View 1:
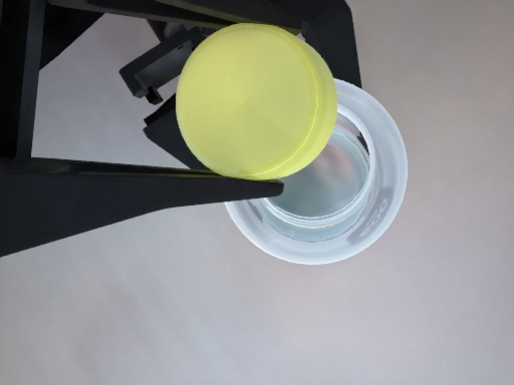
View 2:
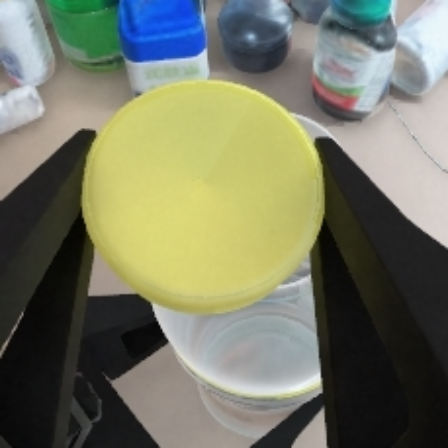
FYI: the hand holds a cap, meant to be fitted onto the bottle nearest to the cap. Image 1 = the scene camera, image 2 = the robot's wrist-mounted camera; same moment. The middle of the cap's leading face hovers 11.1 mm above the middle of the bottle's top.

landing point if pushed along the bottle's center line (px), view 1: [268, 111]
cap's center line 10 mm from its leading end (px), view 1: [254, 103]
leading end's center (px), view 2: [203, 210]
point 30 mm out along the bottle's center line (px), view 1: [312, 151]
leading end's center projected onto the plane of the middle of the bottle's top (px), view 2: [208, 234]
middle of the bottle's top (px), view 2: [267, 173]
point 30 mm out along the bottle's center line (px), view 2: [265, 88]
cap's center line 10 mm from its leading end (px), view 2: [203, 196]
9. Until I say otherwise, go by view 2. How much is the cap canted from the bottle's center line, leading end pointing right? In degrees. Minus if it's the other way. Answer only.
-5
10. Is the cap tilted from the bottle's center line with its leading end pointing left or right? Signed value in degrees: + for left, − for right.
5
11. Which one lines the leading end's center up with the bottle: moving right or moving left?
right
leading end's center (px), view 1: [266, 106]
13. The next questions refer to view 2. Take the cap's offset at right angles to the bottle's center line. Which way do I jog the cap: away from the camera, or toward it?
away
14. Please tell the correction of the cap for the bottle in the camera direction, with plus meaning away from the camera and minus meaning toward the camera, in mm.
+13.7 mm
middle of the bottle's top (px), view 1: [312, 160]
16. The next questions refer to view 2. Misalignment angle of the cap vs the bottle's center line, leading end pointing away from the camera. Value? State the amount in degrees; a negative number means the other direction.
14
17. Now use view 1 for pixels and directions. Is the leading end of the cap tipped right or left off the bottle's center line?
right
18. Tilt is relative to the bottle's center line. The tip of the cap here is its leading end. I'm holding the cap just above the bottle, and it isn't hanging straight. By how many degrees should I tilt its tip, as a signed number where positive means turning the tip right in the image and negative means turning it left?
-14°
